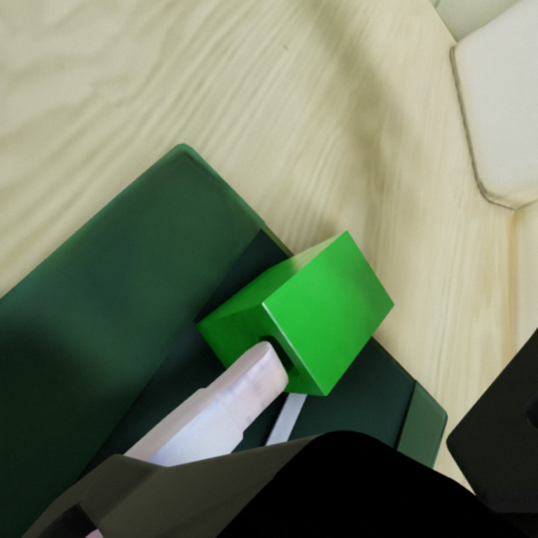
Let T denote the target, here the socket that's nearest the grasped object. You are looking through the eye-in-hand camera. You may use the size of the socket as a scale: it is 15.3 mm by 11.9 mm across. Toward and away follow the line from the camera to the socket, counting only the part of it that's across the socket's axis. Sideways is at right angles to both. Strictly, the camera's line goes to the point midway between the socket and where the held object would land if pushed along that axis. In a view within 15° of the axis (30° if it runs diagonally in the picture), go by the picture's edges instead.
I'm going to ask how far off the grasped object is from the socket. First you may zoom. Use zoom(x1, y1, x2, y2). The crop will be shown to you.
zoom(150, 260, 370, 480)
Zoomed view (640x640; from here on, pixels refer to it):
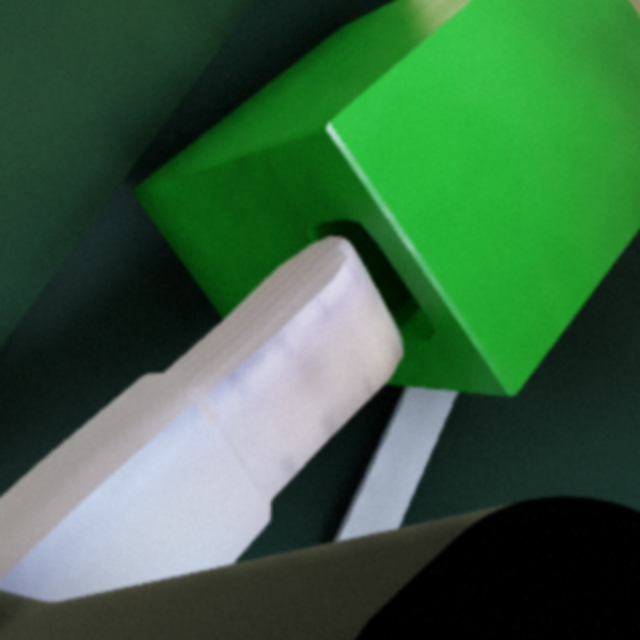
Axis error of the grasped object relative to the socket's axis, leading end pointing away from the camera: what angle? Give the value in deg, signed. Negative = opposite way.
-1
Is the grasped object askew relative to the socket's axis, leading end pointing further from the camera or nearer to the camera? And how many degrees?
Nearer, 1 degree
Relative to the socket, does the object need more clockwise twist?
No.
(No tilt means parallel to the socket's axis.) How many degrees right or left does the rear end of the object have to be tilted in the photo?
2° right.
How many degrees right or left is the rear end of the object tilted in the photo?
2° left.
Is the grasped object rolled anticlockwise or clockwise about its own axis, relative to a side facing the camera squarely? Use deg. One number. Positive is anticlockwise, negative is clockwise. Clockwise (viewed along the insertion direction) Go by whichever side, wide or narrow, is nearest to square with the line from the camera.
-30
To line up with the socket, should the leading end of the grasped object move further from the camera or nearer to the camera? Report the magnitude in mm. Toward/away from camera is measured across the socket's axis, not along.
Further, 2.2 mm
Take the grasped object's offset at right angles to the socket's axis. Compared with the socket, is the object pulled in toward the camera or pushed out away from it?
Pulled in
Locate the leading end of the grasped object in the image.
(366, 289)
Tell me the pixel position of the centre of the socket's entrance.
(369, 281)
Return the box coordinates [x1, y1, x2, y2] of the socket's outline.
[299, 216, 444, 341]
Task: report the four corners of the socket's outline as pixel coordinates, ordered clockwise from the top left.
(299, 226), (358, 216), (444, 341), (378, 339)
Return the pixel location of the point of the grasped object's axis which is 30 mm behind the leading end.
(124, 523)
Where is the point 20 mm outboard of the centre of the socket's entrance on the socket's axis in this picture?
(230, 426)
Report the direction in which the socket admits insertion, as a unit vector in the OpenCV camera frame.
[0.65, -0.50, 0.57]
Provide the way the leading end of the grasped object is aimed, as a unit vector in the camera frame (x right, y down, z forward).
[0.68, -0.49, 0.55]
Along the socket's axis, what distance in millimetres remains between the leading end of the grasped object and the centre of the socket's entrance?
1.9 mm
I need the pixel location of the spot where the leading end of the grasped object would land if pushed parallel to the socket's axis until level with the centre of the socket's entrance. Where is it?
(377, 276)
